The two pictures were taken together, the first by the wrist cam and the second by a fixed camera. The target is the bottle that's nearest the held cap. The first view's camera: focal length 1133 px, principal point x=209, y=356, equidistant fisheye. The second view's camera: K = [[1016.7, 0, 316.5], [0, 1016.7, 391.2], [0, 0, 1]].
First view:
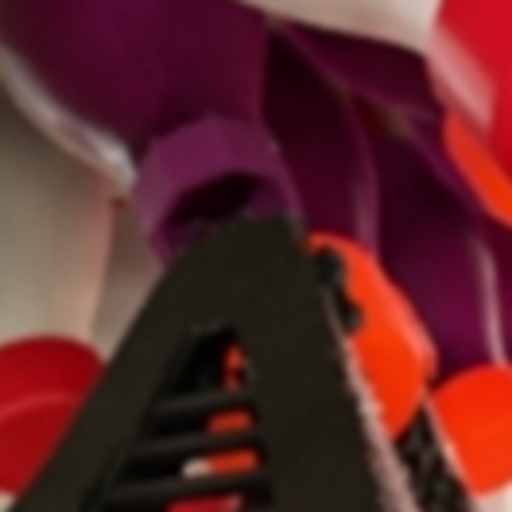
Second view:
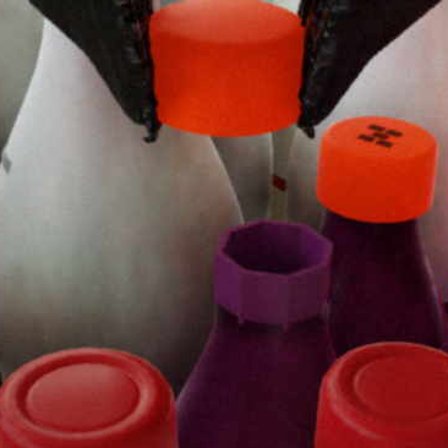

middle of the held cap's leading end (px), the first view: x=274, y=327
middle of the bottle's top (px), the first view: x=227, y=225
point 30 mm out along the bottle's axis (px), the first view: x=296, y=370
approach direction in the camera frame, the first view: [-0.30, -0.72, 0.63]
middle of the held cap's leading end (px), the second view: x=227, y=103
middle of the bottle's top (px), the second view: x=274, y=247
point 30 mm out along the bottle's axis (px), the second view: x=279, y=107
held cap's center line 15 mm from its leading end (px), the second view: x=226, y=23
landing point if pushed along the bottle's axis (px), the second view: x=226, y=242
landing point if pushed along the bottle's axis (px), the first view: x=205, y=182

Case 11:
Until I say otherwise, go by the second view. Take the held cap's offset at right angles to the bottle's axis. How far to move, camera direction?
1 mm toward the camera.

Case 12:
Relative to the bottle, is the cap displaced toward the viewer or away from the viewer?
Away from the viewer

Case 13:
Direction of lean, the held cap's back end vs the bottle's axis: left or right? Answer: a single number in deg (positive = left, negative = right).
1
